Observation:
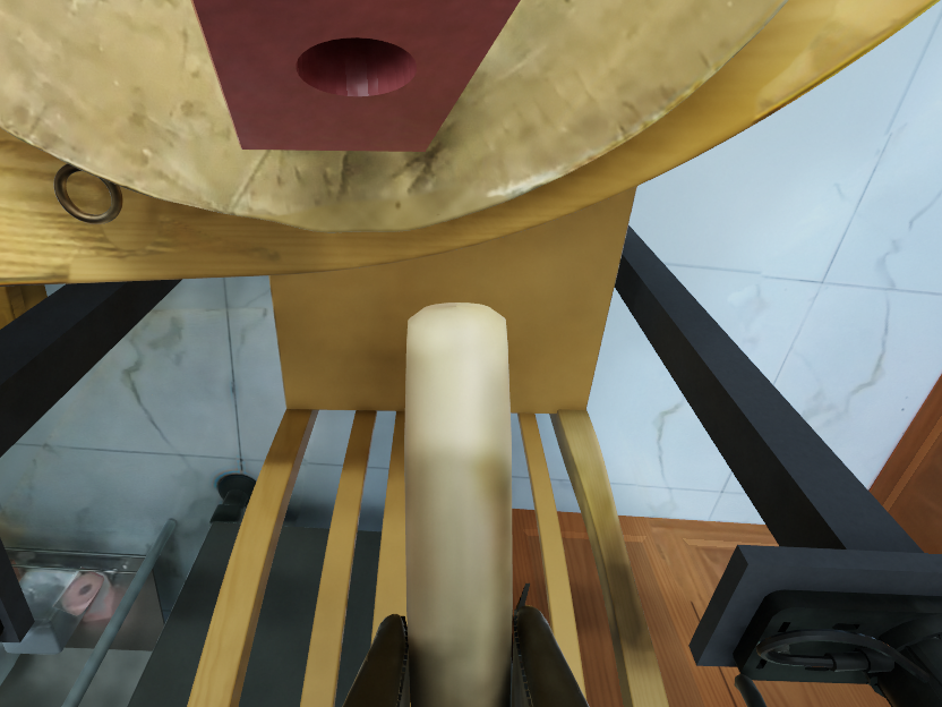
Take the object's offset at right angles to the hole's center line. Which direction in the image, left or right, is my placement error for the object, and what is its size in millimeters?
Right, 11.2 mm
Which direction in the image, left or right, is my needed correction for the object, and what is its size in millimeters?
Left, 11.2 mm
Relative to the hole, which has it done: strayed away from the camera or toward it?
toward
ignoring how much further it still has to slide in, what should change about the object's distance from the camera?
make it farther
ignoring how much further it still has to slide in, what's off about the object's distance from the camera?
it's too close
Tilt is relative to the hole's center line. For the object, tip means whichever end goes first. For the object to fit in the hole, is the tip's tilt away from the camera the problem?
No
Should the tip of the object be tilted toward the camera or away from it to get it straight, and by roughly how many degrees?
Away from the camera, 14°
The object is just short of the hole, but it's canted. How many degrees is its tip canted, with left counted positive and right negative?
-3°
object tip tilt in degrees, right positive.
3
